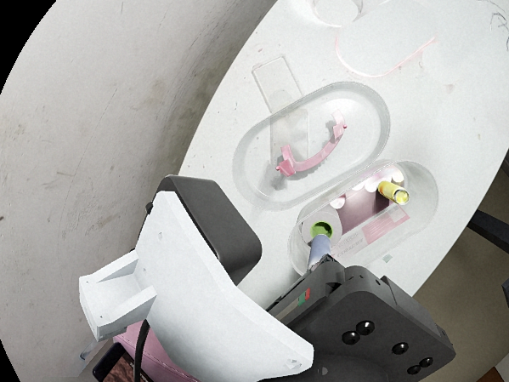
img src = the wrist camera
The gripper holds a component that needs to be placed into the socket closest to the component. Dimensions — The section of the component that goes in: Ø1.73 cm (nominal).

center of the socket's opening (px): (321, 231)
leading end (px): (321, 240)
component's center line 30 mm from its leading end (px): (319, 255)
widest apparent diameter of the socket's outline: 21 px
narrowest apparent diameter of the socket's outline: 19 px
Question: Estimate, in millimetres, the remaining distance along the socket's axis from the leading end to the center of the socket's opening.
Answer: Can't tell exactly at this size: roughly 4 to 27 mm. A closer look would settle it.
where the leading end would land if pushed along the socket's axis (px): (321, 234)
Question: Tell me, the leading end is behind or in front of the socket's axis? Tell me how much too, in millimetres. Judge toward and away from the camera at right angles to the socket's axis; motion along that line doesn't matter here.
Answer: behind, 3 mm
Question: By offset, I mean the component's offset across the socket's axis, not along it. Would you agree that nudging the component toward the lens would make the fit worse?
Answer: No
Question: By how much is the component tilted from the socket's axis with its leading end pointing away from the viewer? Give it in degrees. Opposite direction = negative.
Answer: 1
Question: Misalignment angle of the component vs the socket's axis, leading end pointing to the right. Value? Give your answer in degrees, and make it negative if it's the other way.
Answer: 3
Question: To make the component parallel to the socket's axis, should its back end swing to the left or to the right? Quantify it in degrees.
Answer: right, 3°
